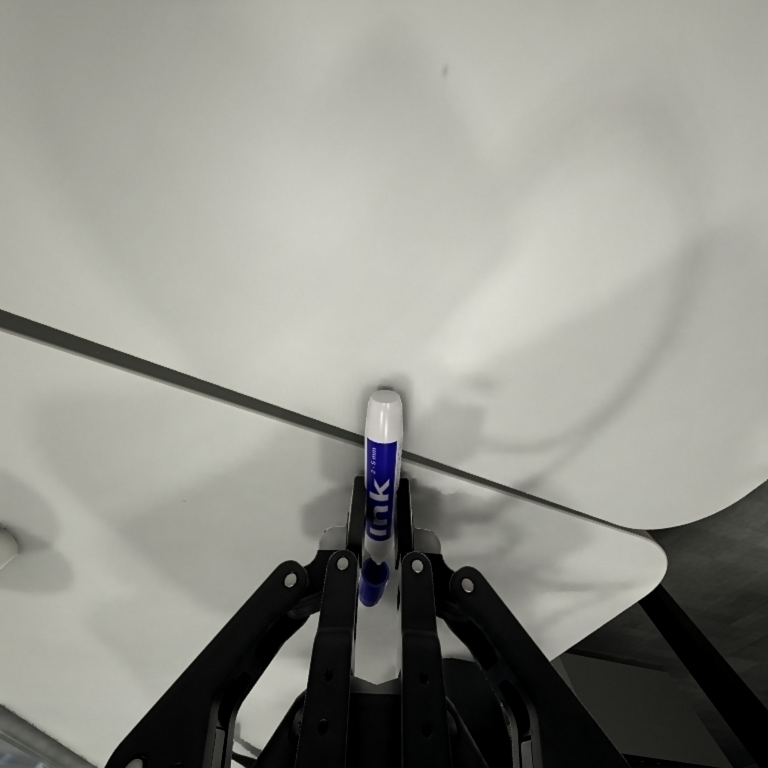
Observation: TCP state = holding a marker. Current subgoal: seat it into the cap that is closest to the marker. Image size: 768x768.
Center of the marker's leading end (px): (378, 561)
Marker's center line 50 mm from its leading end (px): (381, 504)
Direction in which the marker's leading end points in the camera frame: [-0.04, 0.90, 0.42]
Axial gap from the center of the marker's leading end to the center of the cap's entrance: 10.5 mm
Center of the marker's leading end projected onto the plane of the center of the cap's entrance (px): (375, 571)
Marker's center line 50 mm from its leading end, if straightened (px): (394, 505)
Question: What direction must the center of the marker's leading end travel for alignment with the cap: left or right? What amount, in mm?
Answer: Left, 0.3 mm
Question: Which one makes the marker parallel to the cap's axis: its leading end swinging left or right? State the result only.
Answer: Left
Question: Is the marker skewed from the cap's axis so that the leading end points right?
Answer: Yes
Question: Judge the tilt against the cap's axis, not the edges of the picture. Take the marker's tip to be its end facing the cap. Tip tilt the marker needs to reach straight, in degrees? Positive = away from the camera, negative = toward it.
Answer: -3°
